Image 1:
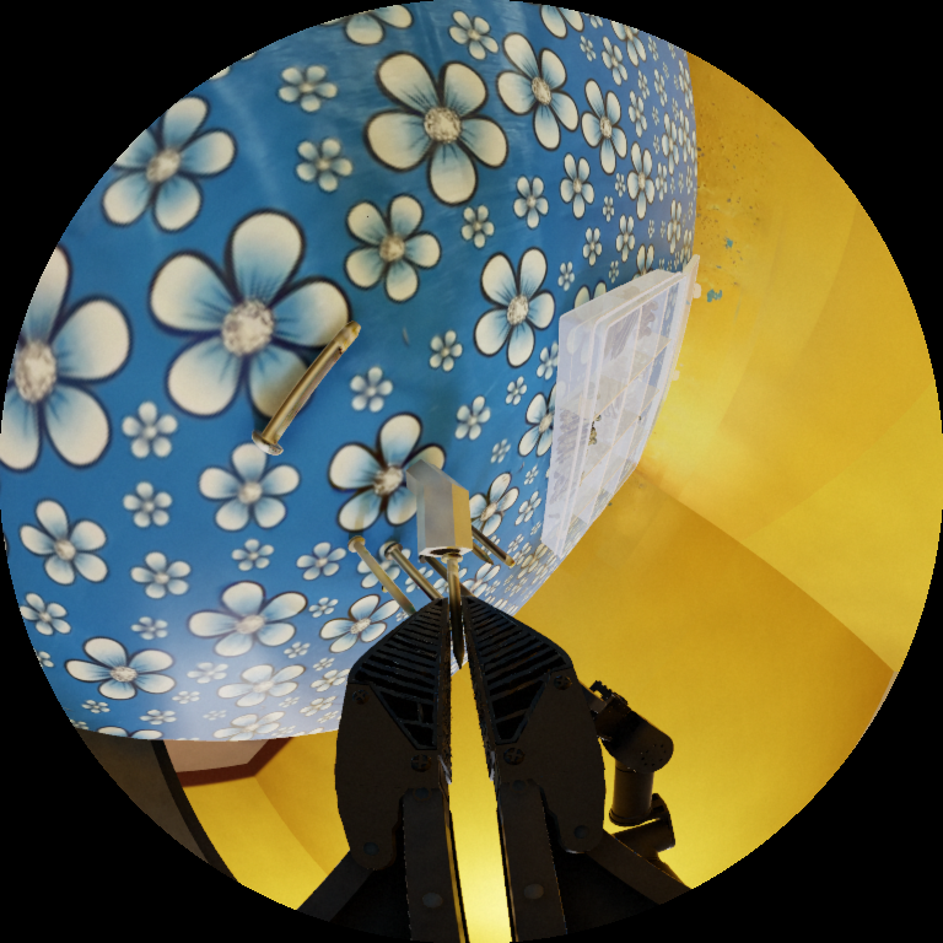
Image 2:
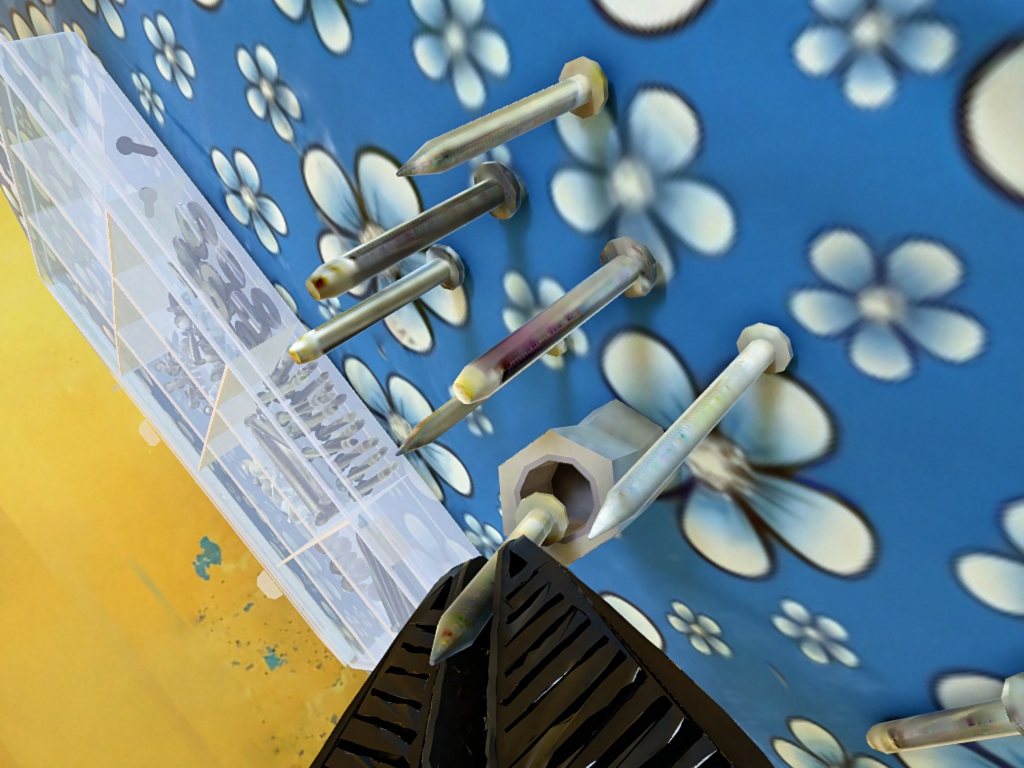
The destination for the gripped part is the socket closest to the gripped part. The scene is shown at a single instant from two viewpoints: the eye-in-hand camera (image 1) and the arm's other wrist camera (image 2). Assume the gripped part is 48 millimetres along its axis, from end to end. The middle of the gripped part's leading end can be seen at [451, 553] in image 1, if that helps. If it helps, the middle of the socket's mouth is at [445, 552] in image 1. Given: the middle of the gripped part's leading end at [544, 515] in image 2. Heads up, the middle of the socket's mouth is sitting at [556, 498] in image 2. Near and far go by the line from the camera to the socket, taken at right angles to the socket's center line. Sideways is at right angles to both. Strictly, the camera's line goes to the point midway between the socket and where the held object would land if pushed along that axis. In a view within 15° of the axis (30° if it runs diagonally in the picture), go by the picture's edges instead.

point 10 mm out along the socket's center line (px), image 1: [446, 574]
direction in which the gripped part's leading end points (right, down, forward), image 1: [-0.09, -0.81, 0.58]
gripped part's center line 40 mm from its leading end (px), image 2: [461, 624]
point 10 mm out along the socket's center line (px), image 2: [537, 507]
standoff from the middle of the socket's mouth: 1.3 mm
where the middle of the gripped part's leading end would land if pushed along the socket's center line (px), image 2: [547, 514]
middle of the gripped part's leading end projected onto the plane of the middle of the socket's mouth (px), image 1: [451, 550]
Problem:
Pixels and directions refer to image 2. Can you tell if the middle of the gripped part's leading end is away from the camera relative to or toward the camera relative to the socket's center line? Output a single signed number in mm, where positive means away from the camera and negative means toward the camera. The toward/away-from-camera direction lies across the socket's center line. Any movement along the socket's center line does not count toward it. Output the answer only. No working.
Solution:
2.7
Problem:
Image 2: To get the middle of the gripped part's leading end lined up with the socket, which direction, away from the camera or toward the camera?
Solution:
toward
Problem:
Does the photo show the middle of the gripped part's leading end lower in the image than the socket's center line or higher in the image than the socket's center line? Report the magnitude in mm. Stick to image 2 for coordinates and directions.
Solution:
lower, 1.6 mm
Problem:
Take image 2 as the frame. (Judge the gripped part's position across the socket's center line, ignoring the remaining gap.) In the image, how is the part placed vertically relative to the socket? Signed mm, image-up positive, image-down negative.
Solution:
-1.6 mm
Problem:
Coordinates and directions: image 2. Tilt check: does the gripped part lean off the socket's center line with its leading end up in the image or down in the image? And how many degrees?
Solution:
up, 10 degrees
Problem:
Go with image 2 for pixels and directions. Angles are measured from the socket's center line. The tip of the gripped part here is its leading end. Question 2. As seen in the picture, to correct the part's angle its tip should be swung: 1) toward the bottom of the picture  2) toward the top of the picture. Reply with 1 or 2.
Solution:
1
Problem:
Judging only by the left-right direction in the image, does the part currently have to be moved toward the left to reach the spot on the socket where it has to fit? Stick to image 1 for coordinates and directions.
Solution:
Yes
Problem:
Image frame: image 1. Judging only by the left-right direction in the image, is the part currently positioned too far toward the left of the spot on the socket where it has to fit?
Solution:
No
